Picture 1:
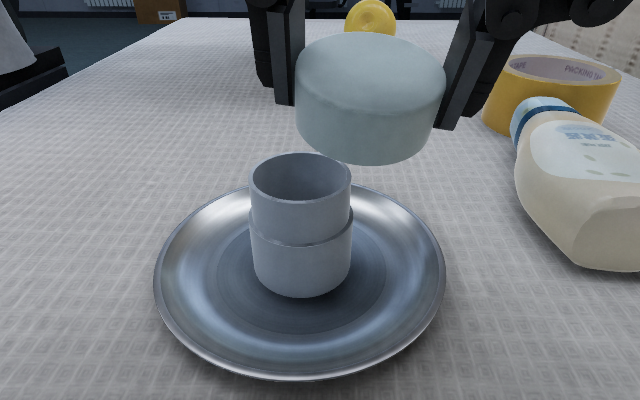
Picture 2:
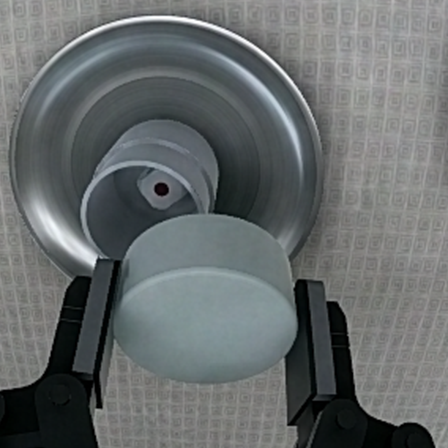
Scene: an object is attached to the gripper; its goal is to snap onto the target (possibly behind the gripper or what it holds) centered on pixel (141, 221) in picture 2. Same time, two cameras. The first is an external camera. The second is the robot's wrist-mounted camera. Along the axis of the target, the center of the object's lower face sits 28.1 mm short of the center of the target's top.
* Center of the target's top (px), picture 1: [300, 174]
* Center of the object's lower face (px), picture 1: [362, 119]
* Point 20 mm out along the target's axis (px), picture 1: [298, 131]
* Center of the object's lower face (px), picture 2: [206, 278]
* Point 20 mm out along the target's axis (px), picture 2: [130, 247]
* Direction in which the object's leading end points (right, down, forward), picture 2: [0.09, -0.64, 0.76]
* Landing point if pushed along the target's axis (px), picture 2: [212, 237]
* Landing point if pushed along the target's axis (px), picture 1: [357, 182]

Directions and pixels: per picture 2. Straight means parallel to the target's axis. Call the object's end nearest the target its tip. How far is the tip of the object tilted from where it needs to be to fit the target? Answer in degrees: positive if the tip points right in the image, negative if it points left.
-7.2°

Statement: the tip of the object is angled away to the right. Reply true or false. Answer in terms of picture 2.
false

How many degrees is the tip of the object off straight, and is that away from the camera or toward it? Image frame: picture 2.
14.0°, toward the camera

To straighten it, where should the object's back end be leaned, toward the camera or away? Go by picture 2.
It should be leaned toward the camera.

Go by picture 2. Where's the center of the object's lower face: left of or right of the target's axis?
Right

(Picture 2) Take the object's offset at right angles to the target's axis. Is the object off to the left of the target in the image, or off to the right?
It's off to the right.

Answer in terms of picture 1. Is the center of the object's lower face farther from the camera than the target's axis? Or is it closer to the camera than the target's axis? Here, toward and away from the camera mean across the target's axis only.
Closer

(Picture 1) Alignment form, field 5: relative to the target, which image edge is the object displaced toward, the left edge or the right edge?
Right edge

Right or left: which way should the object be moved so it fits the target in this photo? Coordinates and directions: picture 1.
left

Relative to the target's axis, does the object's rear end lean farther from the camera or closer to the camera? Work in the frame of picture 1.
Closer

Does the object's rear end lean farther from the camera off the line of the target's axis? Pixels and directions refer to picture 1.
No
